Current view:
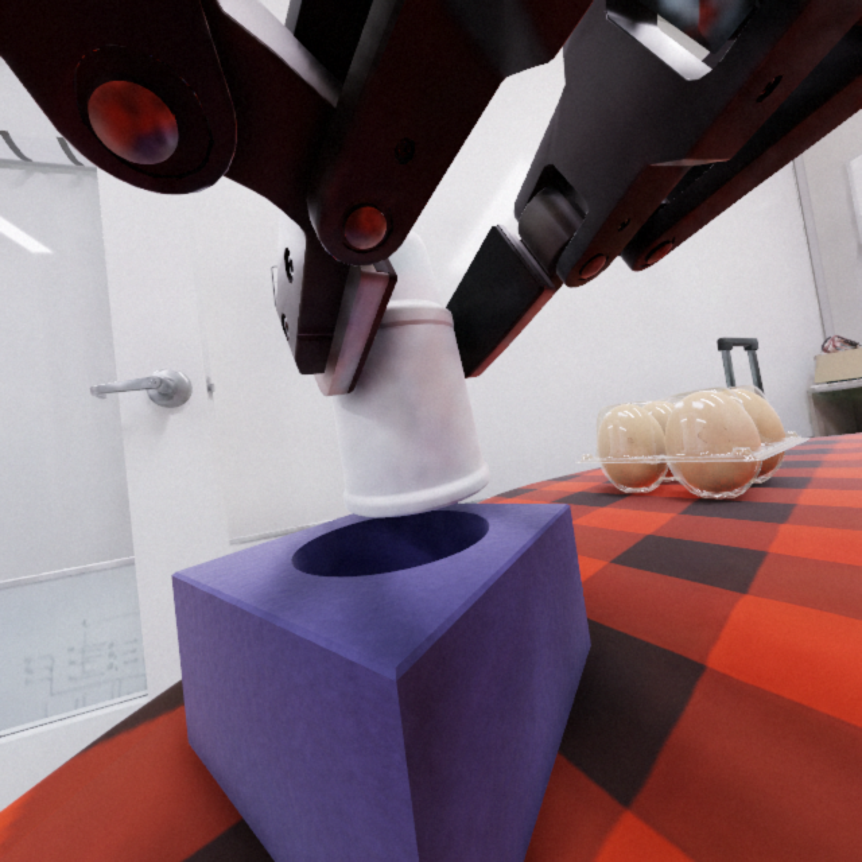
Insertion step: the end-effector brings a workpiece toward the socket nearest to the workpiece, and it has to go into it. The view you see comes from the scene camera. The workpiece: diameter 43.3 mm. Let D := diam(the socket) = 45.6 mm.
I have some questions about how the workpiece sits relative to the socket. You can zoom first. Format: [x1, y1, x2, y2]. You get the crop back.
[220, 180, 650, 610]
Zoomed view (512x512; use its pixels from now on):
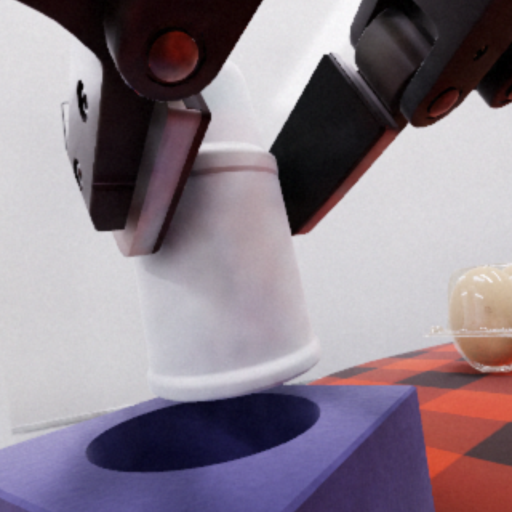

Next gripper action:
Swing the workpiece's rear end 3° right and 8° away from the camera, pivoting on its lower end. Move the workpiece 8 mm left and 18 mm toward the camera. Then push it straight in.

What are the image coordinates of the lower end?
(236, 367)

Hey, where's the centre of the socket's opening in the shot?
(207, 421)

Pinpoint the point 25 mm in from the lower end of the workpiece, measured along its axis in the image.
(218, 269)

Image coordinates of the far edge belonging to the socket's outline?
(209, 397)

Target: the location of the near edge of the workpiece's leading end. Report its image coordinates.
(246, 396)

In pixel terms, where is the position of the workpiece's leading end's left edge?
(150, 385)

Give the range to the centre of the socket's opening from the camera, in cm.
8.0 cm

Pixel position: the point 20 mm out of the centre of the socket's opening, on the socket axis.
(195, 323)

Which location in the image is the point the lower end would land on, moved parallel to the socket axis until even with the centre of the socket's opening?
(240, 397)
